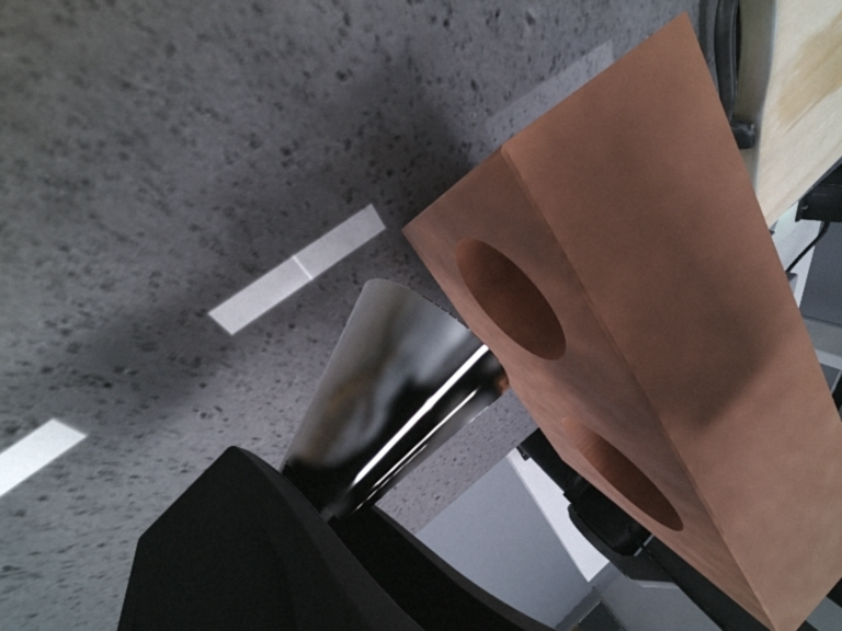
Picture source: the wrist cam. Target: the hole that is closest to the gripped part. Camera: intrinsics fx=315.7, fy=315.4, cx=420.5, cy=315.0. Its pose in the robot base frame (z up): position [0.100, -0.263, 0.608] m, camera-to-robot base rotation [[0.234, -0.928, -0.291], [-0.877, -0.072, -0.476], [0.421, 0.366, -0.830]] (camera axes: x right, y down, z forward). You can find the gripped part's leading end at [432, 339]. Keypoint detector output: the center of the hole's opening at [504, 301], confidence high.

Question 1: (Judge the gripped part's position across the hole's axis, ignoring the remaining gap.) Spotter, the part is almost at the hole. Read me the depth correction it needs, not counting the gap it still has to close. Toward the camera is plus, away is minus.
-12.4 mm

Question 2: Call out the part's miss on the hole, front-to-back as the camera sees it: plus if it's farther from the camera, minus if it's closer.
-12.4 mm

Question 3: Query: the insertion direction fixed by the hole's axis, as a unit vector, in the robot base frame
[0.72, -0.70, 0.00]

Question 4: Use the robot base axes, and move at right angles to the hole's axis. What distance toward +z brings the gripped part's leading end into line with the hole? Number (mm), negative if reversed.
-6.9

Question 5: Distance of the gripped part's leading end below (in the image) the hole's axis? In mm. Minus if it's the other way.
-4.1

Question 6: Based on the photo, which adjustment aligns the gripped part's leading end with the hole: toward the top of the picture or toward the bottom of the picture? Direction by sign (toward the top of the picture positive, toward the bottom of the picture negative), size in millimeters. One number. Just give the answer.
-4.1

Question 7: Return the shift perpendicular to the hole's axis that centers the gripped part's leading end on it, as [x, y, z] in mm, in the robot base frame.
[-7.7, -7.9, -6.9]

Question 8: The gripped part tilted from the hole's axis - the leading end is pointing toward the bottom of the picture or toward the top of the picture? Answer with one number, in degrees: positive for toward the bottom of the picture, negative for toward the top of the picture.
-14

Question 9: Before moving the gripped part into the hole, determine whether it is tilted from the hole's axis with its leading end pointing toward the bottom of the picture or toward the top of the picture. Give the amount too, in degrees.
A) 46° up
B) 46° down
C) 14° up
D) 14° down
C

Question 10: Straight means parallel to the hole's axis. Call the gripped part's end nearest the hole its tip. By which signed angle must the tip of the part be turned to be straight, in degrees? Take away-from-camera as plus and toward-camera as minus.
-10°

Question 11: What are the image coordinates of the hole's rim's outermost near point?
[532, 281]

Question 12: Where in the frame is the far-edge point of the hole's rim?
[486, 313]

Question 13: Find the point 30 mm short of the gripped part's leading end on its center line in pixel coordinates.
[350, 447]

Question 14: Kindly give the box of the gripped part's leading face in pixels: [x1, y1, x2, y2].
[365, 278, 509, 392]

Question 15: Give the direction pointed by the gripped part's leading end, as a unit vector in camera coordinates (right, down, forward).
[0.59, -0.74, 0.31]

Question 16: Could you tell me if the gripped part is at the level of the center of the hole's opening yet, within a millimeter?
no

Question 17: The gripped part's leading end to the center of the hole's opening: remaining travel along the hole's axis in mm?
24.4 mm

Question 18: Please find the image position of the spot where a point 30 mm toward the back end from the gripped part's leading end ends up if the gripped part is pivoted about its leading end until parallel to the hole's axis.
[331, 420]

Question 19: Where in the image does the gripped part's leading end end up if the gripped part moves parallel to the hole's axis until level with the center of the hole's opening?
[507, 278]

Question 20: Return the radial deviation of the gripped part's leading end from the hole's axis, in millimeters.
13.1 mm
